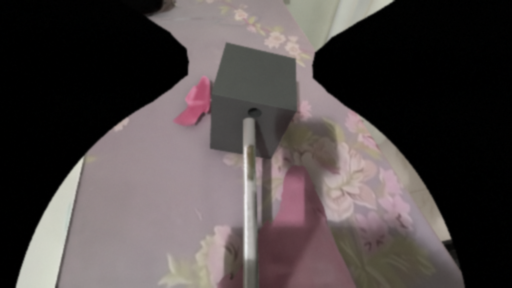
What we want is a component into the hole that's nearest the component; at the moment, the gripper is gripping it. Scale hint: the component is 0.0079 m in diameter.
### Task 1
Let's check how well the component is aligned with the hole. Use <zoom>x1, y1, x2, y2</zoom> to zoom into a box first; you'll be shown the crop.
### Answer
<zoom>200, 80, 300, 180</zoom>
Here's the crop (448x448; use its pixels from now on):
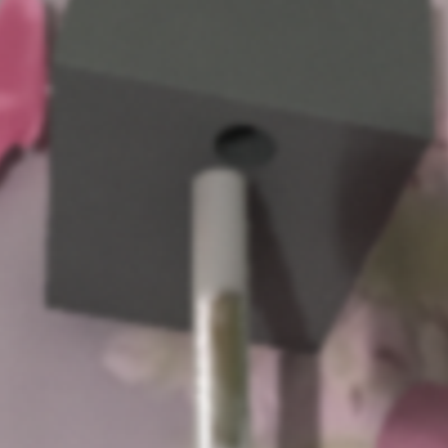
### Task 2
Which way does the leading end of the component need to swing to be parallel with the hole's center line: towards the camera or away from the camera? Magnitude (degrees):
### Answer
11° away
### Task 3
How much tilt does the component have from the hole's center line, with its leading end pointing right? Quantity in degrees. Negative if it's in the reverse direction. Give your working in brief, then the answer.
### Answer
Leading end at (220, 181)
30 mm back along its center line: (222, 369)
If it were straight, that would be at (196, 350)
The difference has a component of 27.6 px right
At about 7.23 px/mm, that's 27.6 / 7.23 = 3.8 mm
Its tail end leans asin(3.8 / 30) = 7° that way, so its leading end points left
=> -7
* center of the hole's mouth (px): (245, 147)
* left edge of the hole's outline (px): (214, 143)
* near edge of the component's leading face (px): (222, 168)
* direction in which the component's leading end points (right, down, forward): [-0.02, -0.93, 0.38]
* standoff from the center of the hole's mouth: 5.5 mm
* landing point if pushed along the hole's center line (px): (223, 153)
